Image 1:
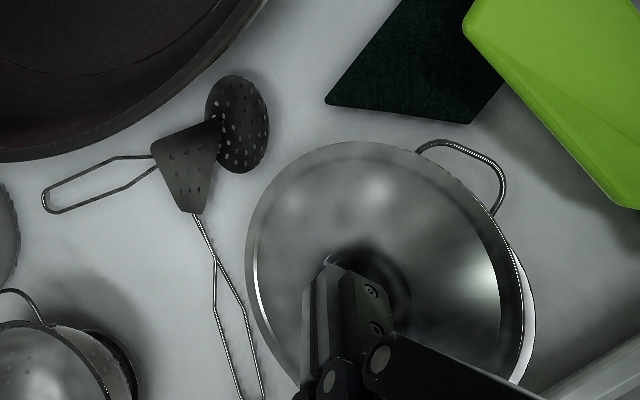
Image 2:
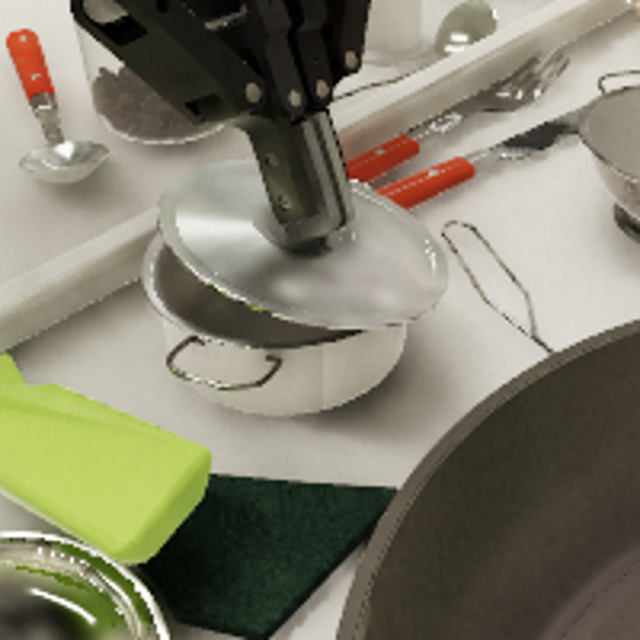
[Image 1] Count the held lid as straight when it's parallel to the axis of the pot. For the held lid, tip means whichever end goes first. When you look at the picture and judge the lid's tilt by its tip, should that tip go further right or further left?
The tip should go further left.
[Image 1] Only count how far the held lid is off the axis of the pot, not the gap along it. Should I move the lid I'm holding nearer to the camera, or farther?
I should move it farther.
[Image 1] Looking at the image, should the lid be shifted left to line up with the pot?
No
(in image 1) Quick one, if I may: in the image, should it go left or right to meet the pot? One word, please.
right
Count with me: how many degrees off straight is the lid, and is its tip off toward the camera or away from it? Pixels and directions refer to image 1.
8 degrees, toward the camera.
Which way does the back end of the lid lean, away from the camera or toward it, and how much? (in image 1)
Away from the camera, 8 degrees.
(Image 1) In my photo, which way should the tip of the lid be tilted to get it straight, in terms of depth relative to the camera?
Away from the camera
